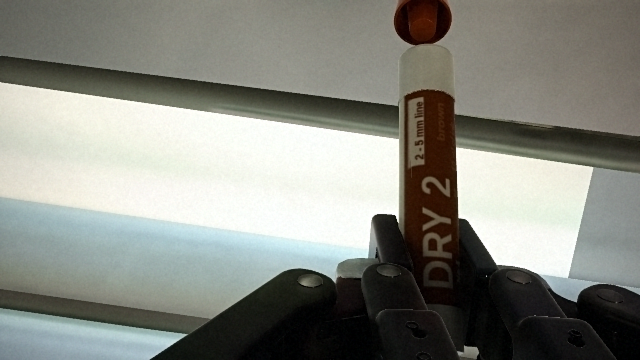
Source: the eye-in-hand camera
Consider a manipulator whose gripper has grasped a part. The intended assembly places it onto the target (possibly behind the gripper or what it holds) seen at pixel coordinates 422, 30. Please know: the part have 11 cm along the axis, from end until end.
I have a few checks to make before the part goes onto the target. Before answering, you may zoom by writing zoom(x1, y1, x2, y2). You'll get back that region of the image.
zoom(300, 0, 480, 180)
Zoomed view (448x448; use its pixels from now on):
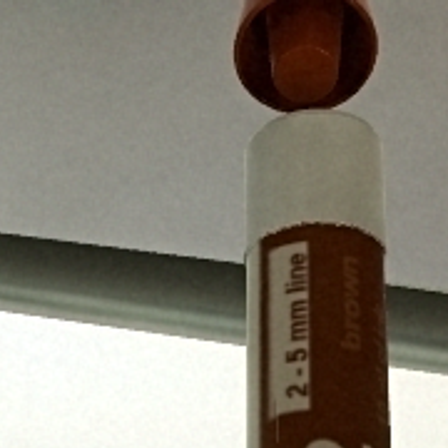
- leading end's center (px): (312,147)
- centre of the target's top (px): (305,75)
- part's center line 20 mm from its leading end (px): (315,282)
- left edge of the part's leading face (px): (243,151)
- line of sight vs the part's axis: 55.4°
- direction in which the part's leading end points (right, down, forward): [0.05, -0.92, 0.38]
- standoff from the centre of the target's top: 6.2 mm
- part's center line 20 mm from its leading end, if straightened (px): (315,243)
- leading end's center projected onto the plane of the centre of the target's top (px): (311,120)
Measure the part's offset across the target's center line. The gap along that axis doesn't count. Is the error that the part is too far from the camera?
Yes
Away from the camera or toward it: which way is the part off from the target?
away
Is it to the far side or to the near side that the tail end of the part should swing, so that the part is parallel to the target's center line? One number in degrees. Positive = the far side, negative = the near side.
-21.1
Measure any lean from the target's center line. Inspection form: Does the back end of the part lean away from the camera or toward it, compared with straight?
The back end leans 21.1° away from the camera.
